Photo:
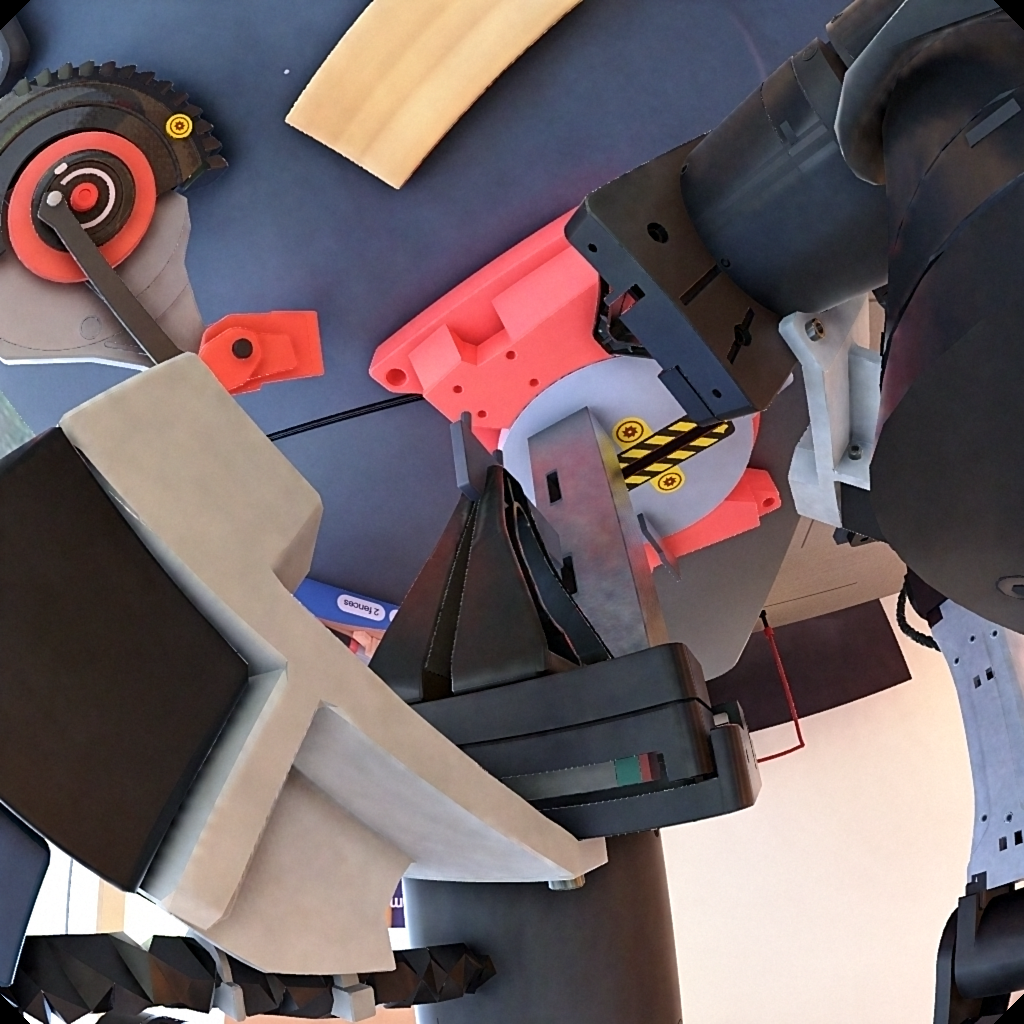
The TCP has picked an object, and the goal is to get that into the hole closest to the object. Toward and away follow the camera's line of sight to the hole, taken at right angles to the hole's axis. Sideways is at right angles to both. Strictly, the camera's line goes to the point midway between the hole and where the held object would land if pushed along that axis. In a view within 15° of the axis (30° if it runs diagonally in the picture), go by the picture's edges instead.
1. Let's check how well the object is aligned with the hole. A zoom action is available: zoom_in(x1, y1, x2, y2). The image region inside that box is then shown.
zoom_in(510, 520, 630, 640)
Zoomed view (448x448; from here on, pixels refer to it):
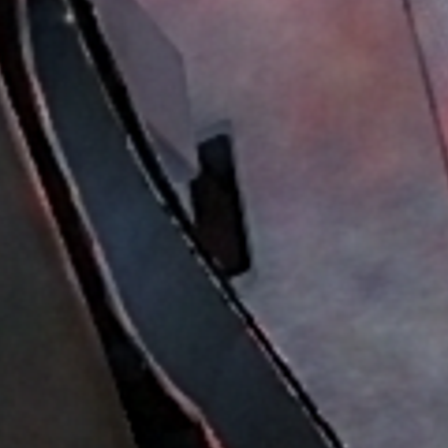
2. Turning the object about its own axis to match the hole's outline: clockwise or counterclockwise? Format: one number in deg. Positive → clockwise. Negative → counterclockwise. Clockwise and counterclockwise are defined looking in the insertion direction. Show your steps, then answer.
Across its leading end, its midline runs from [158, 128] to [194, 115]
Matched to the hole, that would run from [158, 129] to [194, 115]
So it's rolled about 1° clockwise
=> -1
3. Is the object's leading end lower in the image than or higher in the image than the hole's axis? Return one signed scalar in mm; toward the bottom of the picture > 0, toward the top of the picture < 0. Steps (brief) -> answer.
Leading end at [176, 122], hole at [216, 208]
Gap along the axis ≈ 11.6 mm
Pushed straight in, it lands at [231, 174]
Its miss has a component of 35.2 px toward the top of the picture
Scale that way ≈ 9.66 px/mm
Offset = 35.2 / 9.66 = 3.6 mm
=> -3.6
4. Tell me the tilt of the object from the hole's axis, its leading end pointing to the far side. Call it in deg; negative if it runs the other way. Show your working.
If it were straight, the object would be seen about 43° from end-on
It's seen about 39° from end-on
Its tail end leans 43 - 39 = 4° to the near side, so its leading end points to the far side
=> +4
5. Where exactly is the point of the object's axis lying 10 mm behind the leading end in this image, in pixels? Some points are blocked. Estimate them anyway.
[131, 73]
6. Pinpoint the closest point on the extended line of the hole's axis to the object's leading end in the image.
[160, 157]
